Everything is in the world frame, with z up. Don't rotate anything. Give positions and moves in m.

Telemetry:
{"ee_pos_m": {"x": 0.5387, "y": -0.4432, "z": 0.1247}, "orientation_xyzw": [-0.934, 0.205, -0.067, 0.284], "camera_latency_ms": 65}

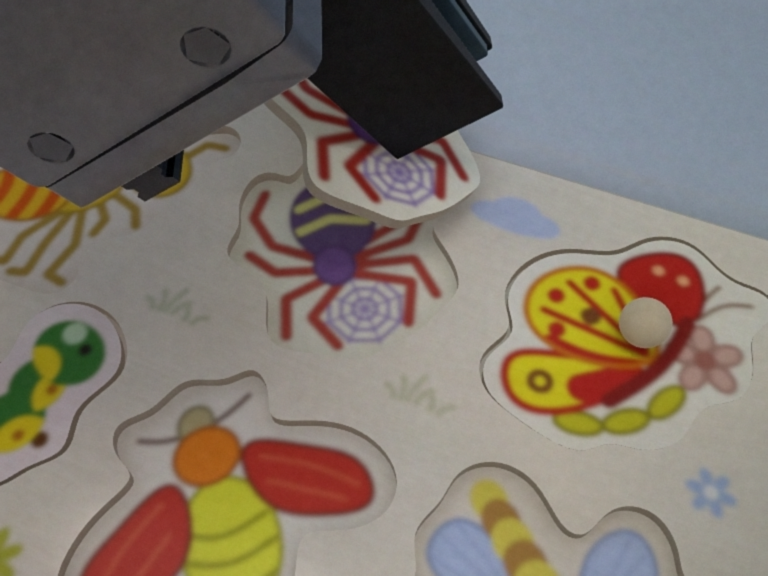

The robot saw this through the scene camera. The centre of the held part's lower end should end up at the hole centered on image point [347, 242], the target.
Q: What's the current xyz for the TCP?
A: {"x": 0.5387, "y": -0.4432, "z": 0.1247}

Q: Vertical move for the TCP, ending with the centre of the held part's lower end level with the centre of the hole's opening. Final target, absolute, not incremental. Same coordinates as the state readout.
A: {"x": 0.5387, "y": -0.4432, "z": 0.1067}

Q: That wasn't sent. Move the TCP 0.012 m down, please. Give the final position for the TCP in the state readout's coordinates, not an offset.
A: {"x": 0.5387, "y": -0.4432, "z": 0.1127}
